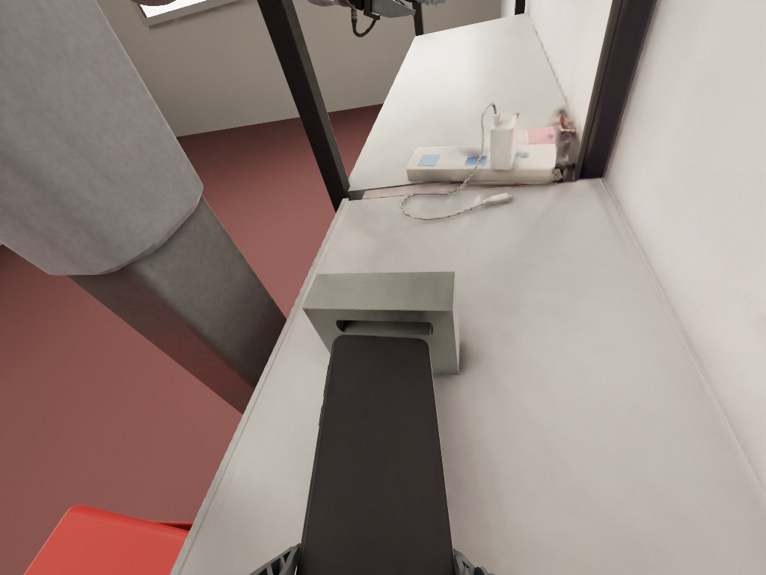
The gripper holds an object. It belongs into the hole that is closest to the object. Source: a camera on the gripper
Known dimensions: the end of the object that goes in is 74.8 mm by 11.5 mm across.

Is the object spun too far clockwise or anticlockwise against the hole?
clockwise
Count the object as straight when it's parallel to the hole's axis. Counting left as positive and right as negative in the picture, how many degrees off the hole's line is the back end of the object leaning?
-9°
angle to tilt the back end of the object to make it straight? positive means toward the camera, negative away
-8°
